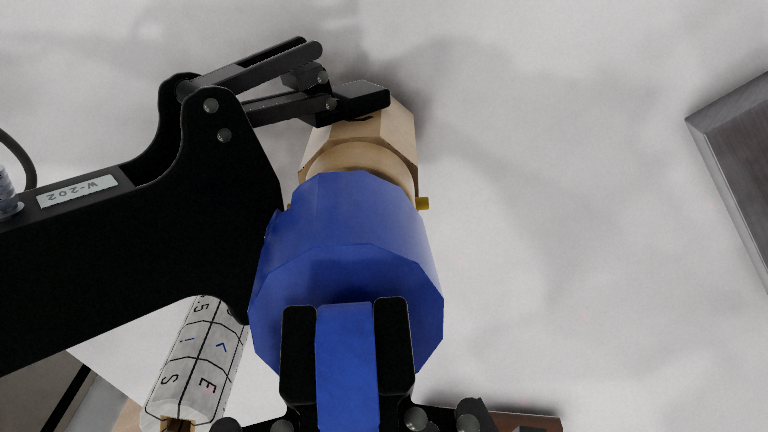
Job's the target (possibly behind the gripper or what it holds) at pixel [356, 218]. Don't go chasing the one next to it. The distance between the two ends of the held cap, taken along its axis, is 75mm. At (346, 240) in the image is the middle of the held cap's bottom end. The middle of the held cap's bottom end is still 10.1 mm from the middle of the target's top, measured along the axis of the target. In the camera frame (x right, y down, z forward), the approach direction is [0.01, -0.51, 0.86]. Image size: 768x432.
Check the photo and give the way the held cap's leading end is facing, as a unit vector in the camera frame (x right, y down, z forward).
[-0.07, -0.48, 0.87]
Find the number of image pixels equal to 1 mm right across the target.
3.1
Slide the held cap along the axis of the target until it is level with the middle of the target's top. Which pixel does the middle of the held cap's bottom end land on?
(348, 223)
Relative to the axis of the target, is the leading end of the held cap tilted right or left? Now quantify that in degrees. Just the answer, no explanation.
4 deg left
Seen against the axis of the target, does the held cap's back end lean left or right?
right
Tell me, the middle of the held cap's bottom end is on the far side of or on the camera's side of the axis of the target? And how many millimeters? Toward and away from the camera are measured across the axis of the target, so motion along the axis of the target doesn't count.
2.3 mm to the far side
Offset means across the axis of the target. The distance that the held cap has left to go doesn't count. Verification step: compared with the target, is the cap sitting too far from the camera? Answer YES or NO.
YES
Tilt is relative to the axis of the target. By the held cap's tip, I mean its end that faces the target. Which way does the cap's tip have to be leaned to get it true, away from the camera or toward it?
Toward
